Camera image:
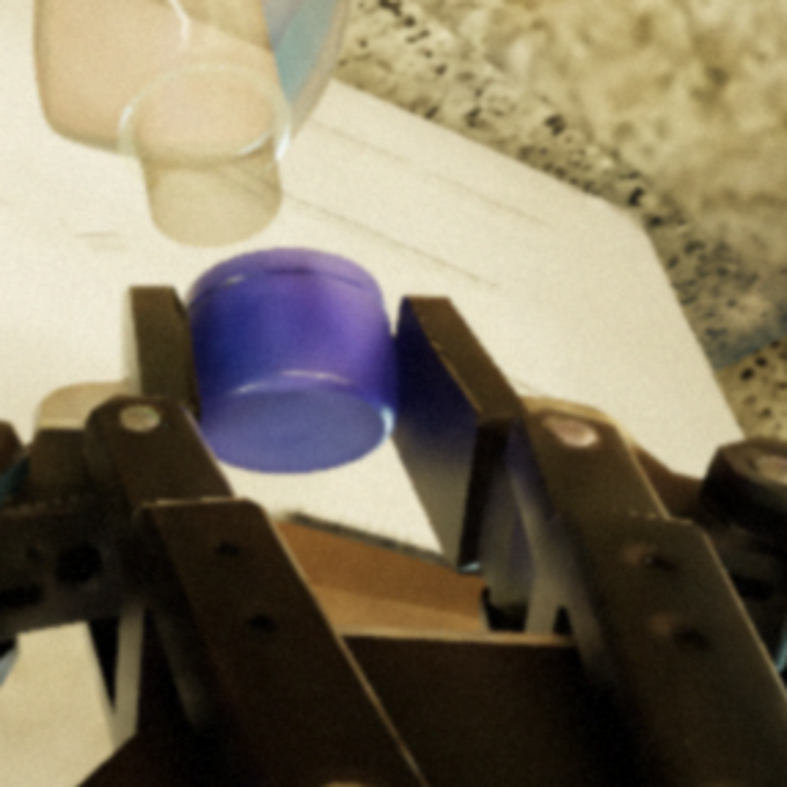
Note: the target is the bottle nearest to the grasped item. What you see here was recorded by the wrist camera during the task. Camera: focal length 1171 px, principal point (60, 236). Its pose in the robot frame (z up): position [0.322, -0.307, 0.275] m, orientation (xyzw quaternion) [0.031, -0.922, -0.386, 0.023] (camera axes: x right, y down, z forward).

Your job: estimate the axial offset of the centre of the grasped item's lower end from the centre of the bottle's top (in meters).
0.0309
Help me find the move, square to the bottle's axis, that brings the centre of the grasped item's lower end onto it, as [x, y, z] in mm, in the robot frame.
[4.7, 9.2, 0.0]
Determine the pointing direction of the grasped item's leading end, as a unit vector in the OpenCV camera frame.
[0.04, -0.80, 0.60]
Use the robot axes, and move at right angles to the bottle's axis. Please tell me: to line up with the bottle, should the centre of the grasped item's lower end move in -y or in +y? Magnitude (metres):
0.0092 m +y
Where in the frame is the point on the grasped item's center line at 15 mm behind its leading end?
(287, 391)
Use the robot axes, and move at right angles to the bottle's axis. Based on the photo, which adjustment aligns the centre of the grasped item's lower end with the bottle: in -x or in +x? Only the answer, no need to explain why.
+x
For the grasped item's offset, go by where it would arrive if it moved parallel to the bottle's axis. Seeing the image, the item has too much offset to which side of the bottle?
The right
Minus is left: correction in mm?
-7.3 mm
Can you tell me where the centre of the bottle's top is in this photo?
(215, 203)
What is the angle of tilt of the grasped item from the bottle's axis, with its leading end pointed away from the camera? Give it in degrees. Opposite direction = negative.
-7
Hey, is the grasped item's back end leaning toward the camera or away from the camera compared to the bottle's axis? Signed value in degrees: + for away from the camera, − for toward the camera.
+7
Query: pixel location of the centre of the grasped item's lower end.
(280, 303)
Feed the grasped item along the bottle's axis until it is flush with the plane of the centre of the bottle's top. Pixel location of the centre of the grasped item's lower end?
(252, 165)
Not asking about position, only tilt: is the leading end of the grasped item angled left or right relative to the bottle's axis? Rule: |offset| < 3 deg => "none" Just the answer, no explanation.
right
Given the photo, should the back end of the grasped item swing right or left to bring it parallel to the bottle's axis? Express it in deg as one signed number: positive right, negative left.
+5
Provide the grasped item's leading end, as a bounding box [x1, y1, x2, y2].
[180, 244, 382, 355]
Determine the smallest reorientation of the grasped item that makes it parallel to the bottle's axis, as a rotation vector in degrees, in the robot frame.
[8, -3, 0]
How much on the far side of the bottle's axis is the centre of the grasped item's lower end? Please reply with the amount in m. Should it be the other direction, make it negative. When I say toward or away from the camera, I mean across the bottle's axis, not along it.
-0.0073
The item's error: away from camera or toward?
Toward the camera.
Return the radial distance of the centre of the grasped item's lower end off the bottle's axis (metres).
0.0103
